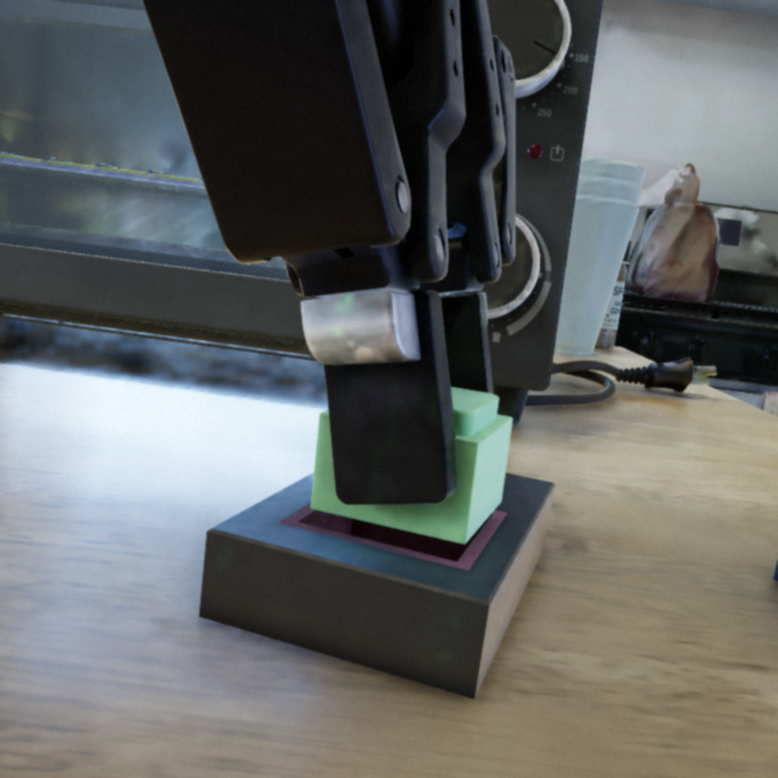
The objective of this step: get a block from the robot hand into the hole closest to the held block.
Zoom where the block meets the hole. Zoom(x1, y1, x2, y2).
zoom(120, 300, 530, 710)
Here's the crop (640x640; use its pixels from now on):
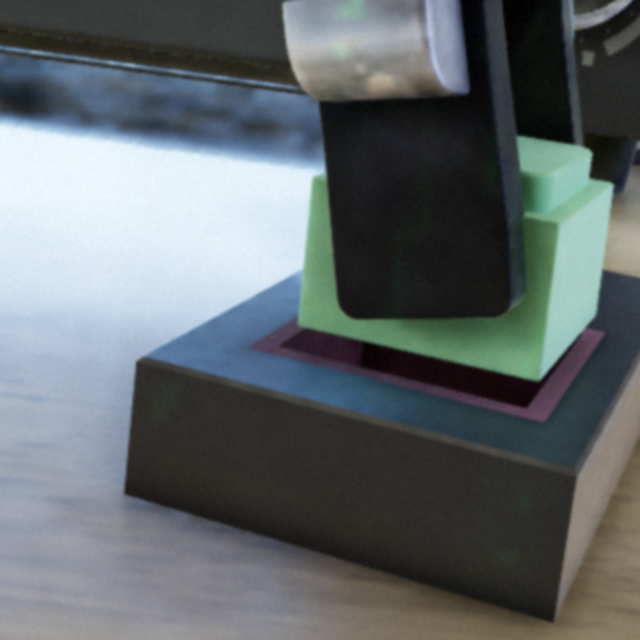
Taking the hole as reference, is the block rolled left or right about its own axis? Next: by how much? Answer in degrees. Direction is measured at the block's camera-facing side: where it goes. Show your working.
Across its leading end, its midline runs from (346, 296) to (570, 346)
Matched to the hole, that would run from (345, 297) to (570, 346)
So it's rolled about 1° left
=> Left, 1°
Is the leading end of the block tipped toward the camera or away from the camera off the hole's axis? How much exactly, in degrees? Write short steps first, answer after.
Leading end at (455, 321)
10 mm back along its center line: (464, 248)
If it were straight, that would be at (465, 248)
The difference has a component of 0.2 px away from the camera
At about 1.95 px/mm, that's 0.2 / 1.95 = 0.1 mm
Its rear end leans asin(0.1 / 10) = 1° that way, so its leading end points toward the camera
=> Toward, 1°
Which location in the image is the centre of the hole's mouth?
(439, 339)
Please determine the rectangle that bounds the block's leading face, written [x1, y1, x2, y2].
[296, 272, 596, 383]
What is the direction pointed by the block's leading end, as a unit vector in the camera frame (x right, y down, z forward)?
[-0.12, 0.98, 0.16]
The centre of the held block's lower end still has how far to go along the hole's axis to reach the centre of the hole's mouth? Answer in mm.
2.9 mm
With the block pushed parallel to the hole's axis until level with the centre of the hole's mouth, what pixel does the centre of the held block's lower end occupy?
(452, 341)
